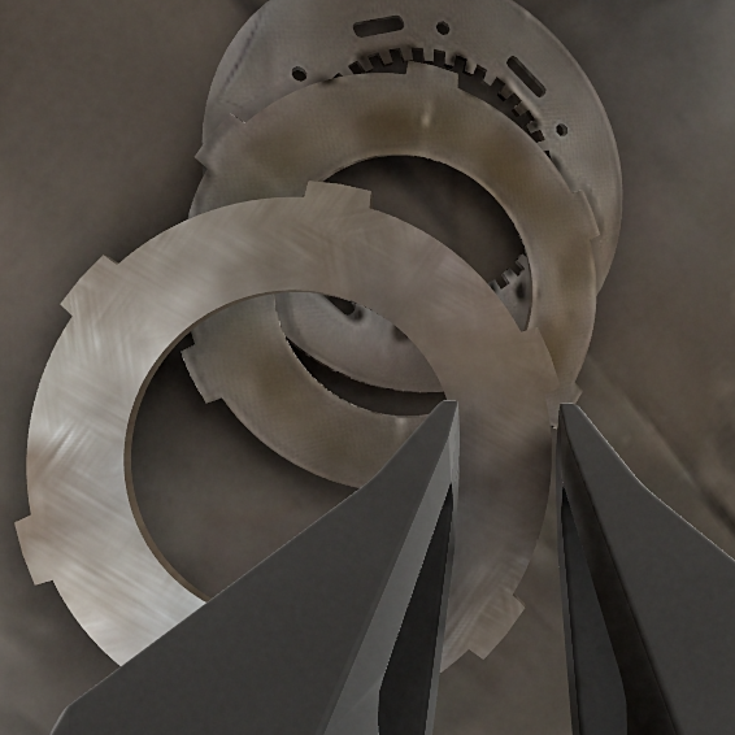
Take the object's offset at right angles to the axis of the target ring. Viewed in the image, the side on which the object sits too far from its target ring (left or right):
Left
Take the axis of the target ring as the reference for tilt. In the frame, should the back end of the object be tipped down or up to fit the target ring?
down
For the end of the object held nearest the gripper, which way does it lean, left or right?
left
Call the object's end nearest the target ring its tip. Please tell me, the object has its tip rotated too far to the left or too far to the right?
Too far to the right.
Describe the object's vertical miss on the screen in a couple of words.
Too far down
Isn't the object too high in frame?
No
